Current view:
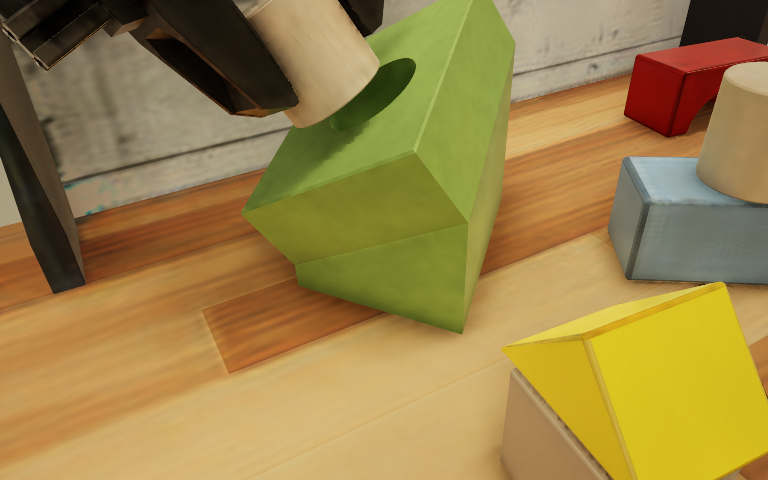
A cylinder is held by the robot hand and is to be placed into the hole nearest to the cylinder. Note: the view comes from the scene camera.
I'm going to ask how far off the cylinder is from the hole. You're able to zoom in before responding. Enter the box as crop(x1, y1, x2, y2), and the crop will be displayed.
crop(130, 0, 440, 310)
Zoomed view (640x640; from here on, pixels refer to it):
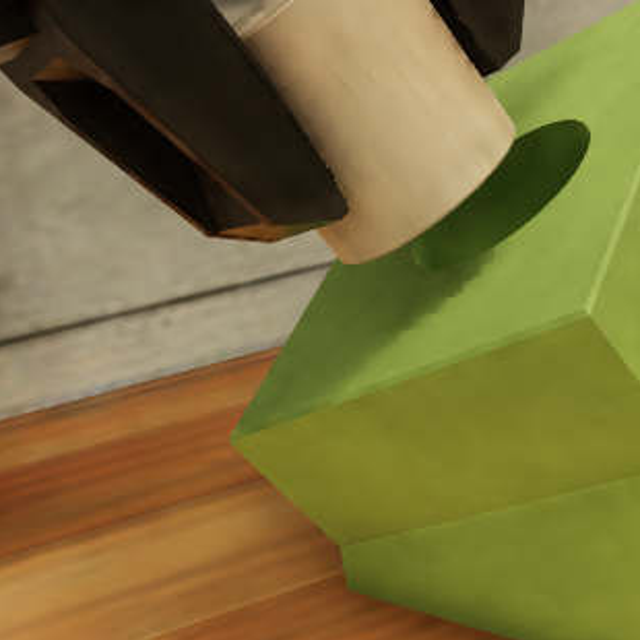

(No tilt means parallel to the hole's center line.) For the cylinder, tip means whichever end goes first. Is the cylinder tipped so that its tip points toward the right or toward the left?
Its tip points toward the left.

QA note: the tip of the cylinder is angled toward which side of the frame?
Left

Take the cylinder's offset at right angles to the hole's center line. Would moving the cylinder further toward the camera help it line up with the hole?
No

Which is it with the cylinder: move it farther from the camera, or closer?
Move it farther from the camera, 4.5 mm.

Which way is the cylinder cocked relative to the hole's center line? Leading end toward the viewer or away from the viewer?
Toward

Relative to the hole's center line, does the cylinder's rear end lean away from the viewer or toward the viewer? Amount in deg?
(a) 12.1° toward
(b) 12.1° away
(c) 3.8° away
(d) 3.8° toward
c
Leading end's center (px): [427, 194]
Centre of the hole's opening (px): [498, 193]
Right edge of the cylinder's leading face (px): [514, 126]
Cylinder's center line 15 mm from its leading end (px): [354, 96]
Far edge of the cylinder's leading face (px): [413, 172]
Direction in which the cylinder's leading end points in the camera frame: [0.56, 0.68, 0.47]
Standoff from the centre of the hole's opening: 7.6 mm
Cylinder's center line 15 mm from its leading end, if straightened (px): [352, 100]
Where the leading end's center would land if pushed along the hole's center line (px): [462, 238]
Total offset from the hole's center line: 8.8 mm
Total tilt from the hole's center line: 4.1°
